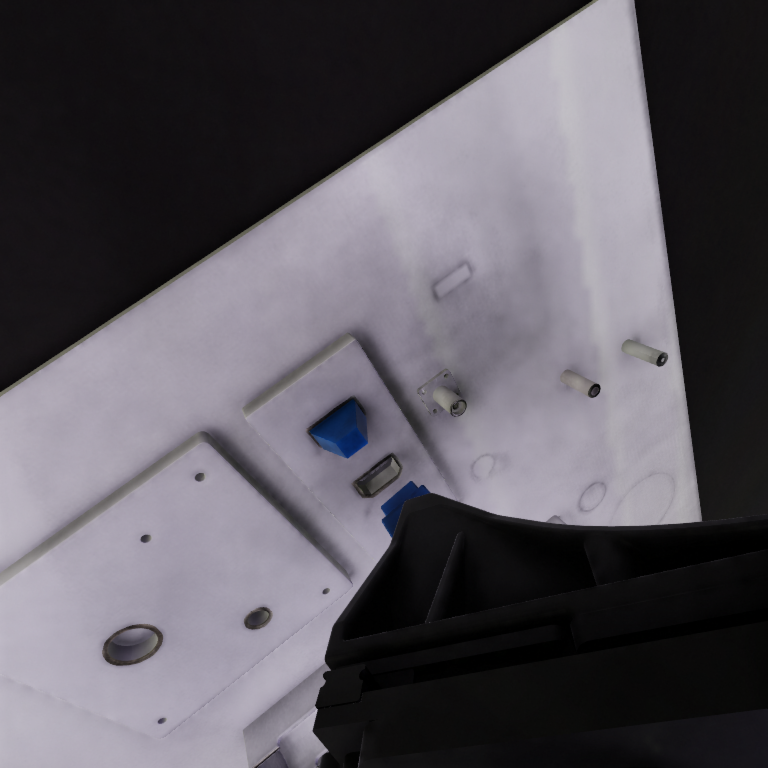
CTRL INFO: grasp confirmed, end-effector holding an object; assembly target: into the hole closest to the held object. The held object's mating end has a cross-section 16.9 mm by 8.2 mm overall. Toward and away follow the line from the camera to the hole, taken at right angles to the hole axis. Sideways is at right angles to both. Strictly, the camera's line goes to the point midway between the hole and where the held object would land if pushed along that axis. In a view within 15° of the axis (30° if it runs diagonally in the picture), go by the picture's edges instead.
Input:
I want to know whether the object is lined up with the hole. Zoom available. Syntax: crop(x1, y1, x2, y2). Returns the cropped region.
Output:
crop(340, 410, 450, 520)
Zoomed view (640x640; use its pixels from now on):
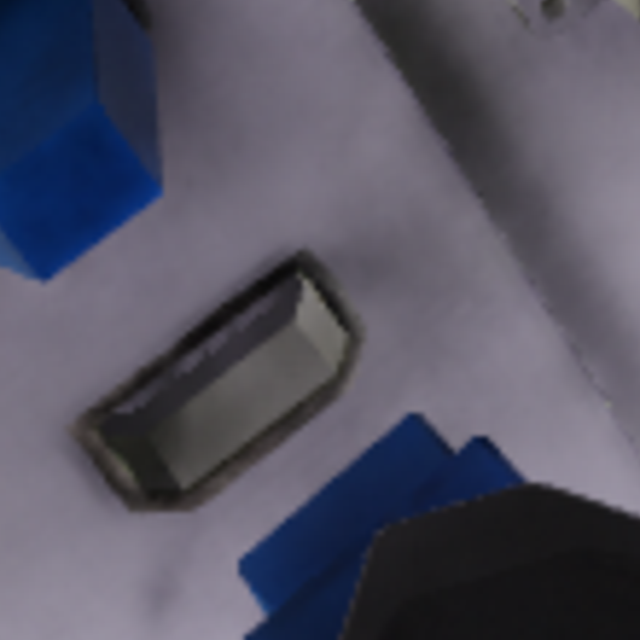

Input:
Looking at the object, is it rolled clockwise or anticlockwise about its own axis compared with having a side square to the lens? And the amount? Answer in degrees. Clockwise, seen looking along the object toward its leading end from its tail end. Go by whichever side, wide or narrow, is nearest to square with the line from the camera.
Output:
4° anticlockwise

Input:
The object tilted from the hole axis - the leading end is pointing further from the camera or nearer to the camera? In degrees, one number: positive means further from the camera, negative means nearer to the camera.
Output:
13

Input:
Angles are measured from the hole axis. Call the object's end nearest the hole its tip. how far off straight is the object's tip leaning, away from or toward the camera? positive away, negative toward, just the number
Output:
+13°

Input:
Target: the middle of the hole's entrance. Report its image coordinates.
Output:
[231, 393]

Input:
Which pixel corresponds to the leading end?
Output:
[357, 522]

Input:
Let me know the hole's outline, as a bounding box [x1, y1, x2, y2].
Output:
[101, 276, 348, 497]

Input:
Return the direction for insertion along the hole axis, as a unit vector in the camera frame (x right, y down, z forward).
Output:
[-0.41, -0.39, 0.83]

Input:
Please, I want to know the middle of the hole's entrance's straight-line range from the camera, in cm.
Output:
21.1 cm

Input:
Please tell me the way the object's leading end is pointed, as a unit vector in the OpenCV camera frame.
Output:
[-0.30, -0.22, 0.93]

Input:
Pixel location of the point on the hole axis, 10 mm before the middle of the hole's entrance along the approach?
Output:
[286, 469]

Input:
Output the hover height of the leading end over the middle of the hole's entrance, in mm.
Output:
17.7

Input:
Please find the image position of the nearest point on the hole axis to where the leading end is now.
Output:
[332, 532]

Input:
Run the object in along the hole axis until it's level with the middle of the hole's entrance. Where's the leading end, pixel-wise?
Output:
[254, 384]

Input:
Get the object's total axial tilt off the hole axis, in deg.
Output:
13
